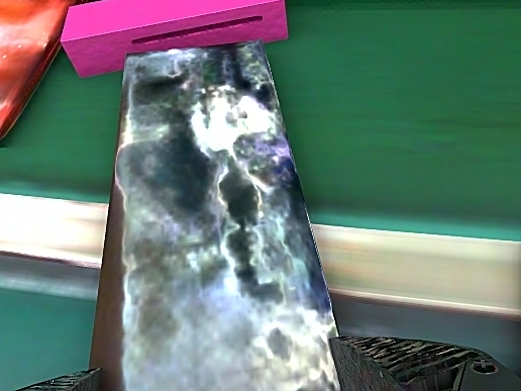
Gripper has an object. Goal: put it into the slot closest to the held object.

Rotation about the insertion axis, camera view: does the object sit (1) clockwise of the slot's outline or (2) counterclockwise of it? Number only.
1

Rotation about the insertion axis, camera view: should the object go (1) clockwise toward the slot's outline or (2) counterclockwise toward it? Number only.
2

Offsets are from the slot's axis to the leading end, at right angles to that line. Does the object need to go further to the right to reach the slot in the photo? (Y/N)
Y

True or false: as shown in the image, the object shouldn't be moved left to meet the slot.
True

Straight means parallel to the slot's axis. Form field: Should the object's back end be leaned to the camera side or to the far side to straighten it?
The back end should be leaned 3° to the far side.

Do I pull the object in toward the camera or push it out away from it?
Pull it in toward the camera, 1.9 mm.

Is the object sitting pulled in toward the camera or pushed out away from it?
Pushed out away from the camera, 1.9 mm.
